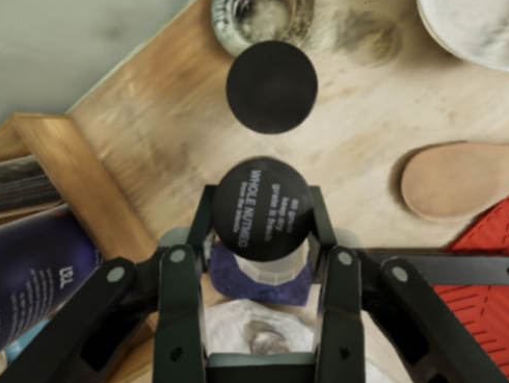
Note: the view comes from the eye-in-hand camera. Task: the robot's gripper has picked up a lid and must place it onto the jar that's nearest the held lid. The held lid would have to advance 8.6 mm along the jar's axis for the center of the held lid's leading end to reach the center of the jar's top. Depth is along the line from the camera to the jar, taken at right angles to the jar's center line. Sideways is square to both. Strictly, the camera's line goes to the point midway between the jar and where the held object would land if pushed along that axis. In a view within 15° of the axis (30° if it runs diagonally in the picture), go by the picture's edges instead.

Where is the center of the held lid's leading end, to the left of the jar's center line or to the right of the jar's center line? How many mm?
12.8 mm left

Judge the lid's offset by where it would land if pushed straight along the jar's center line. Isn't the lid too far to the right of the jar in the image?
No

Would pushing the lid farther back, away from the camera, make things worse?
No

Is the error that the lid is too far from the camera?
No

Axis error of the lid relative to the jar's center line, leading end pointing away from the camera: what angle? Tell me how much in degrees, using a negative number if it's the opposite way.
6

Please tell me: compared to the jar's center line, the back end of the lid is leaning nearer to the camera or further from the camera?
nearer

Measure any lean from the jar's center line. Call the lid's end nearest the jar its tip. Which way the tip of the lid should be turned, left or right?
It should be turned to the right.
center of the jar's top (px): [269, 248]
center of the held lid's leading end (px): [262, 202]
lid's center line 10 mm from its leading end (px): [263, 208]
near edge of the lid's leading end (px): [278, 157]
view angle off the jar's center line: 30 degrees
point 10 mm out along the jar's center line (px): [266, 258]
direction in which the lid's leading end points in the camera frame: [-0.07, -0.02, 1.00]
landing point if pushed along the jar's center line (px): [265, 197]
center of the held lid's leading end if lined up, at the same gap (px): [267, 257]
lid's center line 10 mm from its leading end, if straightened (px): [259, 209]
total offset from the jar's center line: 30.0 mm
